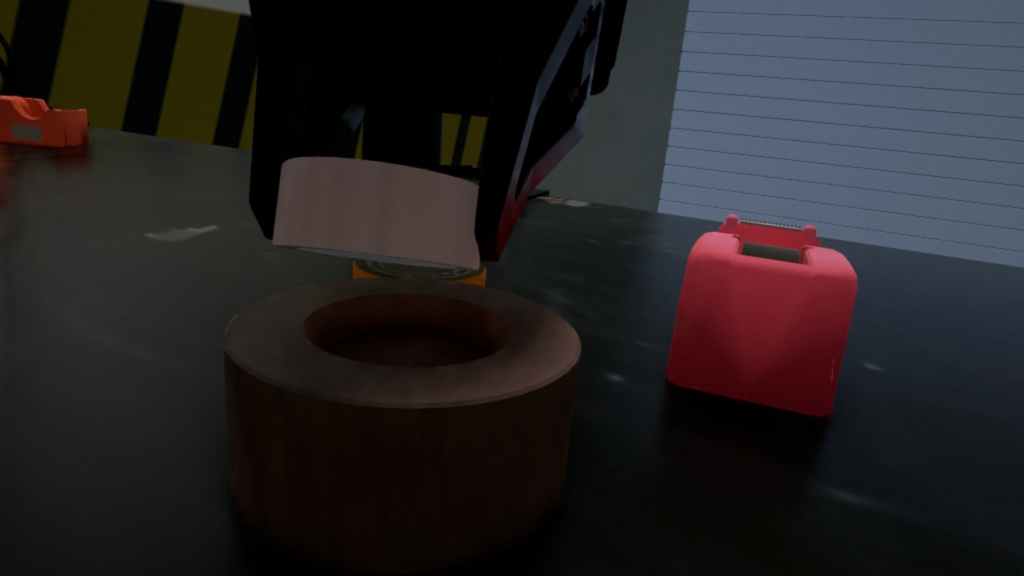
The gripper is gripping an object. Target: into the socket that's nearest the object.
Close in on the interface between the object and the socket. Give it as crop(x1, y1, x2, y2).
crop(160, 90, 620, 550)
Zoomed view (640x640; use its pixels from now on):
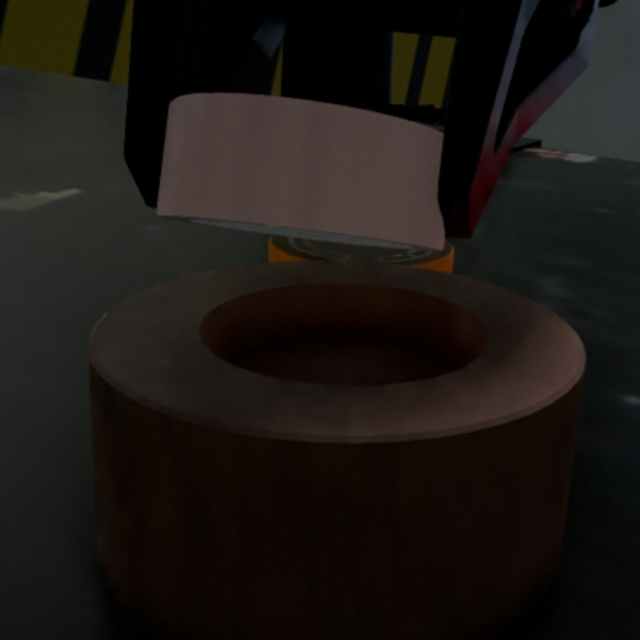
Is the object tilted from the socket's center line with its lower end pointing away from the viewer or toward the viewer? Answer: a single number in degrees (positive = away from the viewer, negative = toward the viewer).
-17
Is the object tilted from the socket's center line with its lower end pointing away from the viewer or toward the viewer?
Toward
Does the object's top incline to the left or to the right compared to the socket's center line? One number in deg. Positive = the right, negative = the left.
5
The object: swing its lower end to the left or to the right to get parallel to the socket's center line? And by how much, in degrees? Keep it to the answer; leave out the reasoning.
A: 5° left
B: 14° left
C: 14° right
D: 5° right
D
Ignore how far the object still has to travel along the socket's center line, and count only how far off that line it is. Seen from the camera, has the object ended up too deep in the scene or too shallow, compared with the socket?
Too deep
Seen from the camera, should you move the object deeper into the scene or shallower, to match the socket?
Shallower
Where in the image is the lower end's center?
[304, 234]
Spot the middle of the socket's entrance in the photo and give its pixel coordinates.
[348, 327]
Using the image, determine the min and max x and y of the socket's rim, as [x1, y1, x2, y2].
[199, 283, 489, 385]
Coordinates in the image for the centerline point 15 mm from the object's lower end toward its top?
[315, 140]
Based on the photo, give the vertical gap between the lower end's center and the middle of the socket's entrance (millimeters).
14.4 mm
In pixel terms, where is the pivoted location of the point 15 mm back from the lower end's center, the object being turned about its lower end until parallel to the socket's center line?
[306, 139]
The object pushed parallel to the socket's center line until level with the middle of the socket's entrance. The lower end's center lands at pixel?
[301, 320]
